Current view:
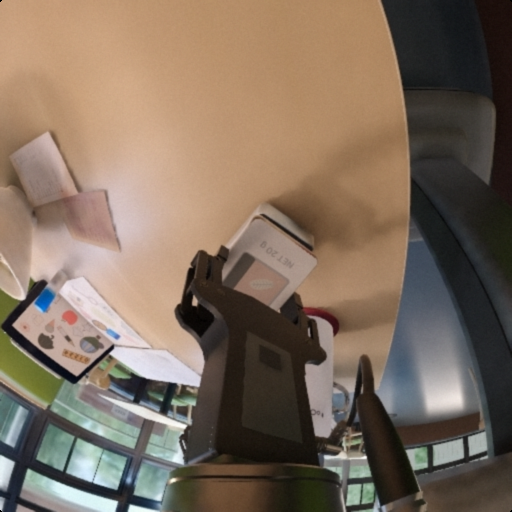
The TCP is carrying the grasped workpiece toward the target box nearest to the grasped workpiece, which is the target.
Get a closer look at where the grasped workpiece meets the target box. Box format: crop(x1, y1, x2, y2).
crop(160, 180, 360, 380)
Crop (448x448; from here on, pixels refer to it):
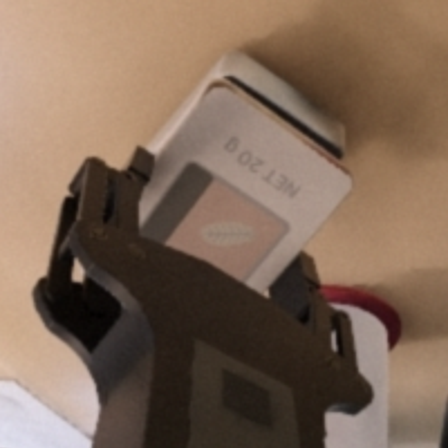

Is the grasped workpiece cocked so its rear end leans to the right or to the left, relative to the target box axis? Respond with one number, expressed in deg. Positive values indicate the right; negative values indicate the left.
6

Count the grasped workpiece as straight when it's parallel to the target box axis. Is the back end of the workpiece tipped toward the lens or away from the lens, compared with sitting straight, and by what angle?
Toward the lens, 24°

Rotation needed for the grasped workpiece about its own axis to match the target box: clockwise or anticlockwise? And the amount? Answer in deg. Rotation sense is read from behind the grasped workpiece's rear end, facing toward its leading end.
0°

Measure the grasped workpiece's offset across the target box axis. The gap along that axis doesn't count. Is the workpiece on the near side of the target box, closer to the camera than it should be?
Yes

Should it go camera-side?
No.
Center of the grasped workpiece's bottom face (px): [213, 219]
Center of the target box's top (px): [222, 179]
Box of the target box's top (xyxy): [112, 66, 351, 260]
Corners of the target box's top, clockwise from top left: [225, 66], [351, 154], [220, 260], [112, 199]
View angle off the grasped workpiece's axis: 25°
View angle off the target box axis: 44°
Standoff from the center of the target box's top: 28.0 mm
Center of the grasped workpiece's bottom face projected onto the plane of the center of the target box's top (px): [224, 168]
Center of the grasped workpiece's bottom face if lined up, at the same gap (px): [211, 230]
